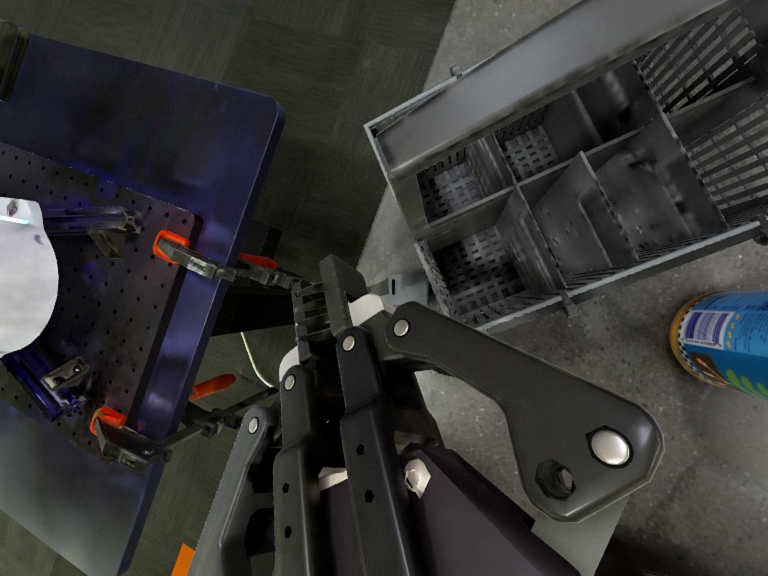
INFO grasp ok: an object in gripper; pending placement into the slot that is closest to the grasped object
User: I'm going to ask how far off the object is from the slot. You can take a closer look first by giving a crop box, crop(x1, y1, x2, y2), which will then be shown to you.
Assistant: crop(340, 230, 440, 330)
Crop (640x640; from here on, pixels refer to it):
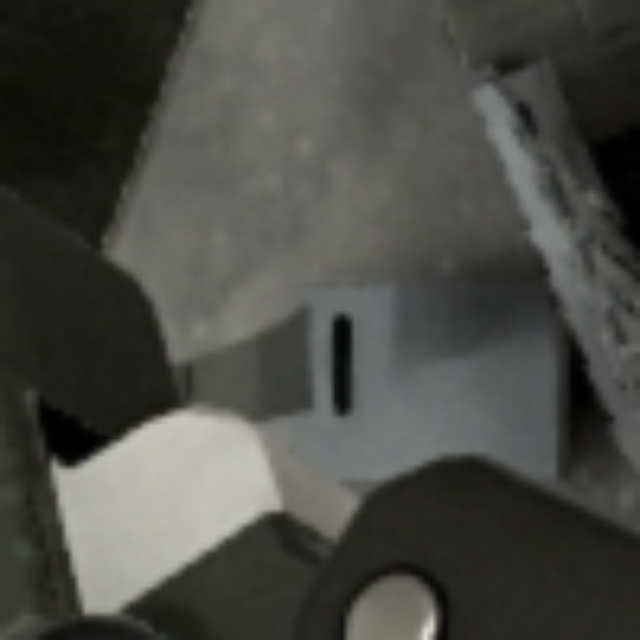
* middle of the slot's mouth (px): (341, 365)
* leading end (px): (306, 358)
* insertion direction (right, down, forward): [0.21, 0.04, 0.98]
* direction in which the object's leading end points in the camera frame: [0.18, -0.06, 0.98]
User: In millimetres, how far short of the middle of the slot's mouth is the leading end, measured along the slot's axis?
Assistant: Unclear from nearly end-on: about 5 to 35 mm. A side view would settle it.
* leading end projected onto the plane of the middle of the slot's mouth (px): (344, 368)
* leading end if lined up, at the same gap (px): (302, 354)
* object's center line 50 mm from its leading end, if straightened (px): (214, 334)
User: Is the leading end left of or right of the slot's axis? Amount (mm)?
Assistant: right, 0.5 mm
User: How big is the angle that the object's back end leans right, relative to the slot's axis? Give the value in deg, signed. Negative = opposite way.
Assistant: 2
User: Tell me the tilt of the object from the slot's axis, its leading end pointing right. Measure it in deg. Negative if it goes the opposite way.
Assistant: -2
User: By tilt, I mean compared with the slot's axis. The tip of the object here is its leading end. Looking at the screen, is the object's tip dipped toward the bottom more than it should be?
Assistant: No
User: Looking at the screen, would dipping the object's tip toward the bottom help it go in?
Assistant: Yes
